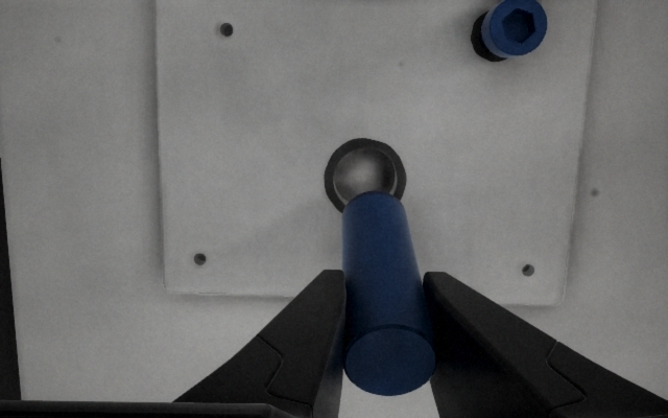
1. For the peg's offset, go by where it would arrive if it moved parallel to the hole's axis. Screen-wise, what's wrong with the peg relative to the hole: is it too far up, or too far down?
It's too far down on the screen.

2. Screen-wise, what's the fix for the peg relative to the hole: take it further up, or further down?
Take it further up on the screen.

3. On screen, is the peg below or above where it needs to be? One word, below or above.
below

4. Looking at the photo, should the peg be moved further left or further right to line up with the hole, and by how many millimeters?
Further left, 2 mm

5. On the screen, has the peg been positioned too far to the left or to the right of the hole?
It has been positioned too far to the right.

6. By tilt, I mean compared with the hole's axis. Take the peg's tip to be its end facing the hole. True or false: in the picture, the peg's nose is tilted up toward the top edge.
True

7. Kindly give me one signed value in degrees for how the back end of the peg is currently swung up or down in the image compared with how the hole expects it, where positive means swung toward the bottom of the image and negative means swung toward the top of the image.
+17°

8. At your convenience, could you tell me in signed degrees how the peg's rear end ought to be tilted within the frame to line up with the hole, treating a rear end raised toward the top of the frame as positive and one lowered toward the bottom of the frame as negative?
+17°
